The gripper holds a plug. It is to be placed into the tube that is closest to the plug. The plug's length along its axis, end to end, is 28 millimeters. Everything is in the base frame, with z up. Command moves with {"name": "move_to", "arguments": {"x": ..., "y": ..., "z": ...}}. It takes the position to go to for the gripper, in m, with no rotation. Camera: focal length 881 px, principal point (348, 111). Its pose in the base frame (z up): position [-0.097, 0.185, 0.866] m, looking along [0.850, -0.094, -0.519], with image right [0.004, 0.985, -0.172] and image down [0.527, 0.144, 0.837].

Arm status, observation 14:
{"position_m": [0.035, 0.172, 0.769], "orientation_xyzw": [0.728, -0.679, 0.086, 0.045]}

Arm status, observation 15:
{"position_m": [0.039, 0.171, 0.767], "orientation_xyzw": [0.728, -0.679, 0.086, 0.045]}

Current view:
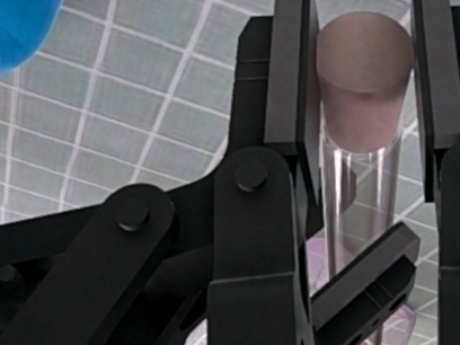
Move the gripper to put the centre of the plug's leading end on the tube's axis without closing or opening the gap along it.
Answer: {"name": "move_to", "arguments": {"x": 0.039, "y": 0.170, "z": 0.764}}
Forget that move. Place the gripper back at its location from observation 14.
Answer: {"name": "move_to", "arguments": {"x": 0.035, "y": 0.172, "z": 0.769}}
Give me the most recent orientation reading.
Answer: [0.728, -0.679, 0.086, 0.045]
